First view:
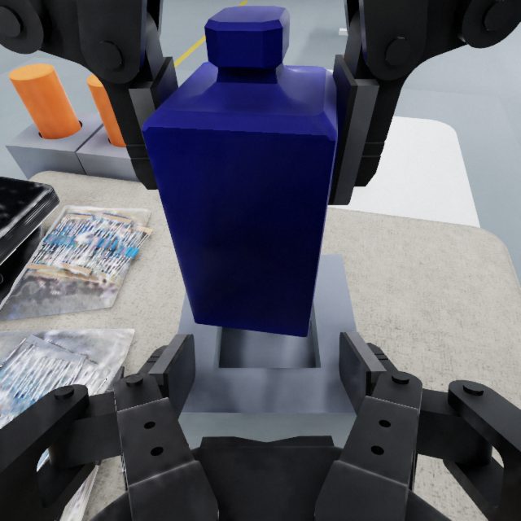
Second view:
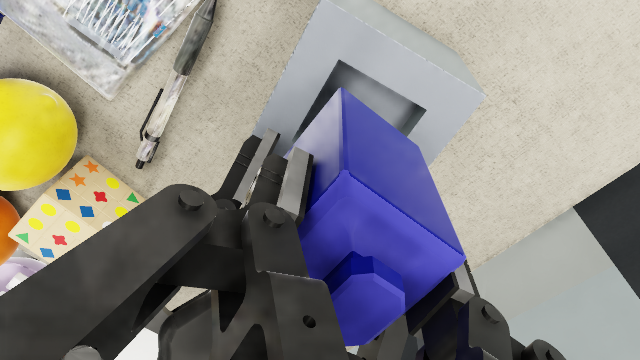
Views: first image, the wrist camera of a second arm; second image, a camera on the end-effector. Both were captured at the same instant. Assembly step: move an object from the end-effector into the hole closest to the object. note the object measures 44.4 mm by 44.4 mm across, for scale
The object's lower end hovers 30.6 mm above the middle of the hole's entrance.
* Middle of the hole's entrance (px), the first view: (266, 320)
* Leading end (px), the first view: (259, 287)
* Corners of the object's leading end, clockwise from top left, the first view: (221, 248), (313, 257), (308, 339), (193, 324)
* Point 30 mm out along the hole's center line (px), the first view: (266, 285)
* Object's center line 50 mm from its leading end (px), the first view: (255, 187)
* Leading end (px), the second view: (348, 155)
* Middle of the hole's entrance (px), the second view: (356, 126)
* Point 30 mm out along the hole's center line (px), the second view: (356, 154)
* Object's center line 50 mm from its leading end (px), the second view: (352, 216)
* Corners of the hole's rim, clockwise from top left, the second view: (338, 58), (427, 109), (372, 183), (290, 141)
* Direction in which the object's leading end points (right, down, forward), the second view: [0.03, -0.46, 0.89]
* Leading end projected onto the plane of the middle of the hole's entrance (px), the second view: (349, 126)
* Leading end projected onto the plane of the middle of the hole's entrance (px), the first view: (260, 323)
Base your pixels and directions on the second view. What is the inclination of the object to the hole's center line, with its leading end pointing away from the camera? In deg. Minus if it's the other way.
4.2
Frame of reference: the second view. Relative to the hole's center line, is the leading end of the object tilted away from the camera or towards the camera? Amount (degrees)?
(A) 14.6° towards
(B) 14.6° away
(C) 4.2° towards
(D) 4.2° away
D
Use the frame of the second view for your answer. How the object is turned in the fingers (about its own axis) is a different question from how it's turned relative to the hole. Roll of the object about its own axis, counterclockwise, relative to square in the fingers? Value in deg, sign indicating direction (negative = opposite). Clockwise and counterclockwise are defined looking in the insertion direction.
-9.8
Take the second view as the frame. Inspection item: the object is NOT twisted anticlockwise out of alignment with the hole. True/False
True
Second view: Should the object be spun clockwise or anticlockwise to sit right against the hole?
anticlockwise
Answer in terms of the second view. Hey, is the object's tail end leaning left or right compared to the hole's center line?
Right
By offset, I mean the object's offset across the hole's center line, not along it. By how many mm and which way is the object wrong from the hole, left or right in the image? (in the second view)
3.5 mm left
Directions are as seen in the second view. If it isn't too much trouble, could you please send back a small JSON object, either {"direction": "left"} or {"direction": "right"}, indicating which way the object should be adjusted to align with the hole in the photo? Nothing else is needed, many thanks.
{"direction": "right"}
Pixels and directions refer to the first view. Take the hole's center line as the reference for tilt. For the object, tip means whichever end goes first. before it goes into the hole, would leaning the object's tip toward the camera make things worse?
yes
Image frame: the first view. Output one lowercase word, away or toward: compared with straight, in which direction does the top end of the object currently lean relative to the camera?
away
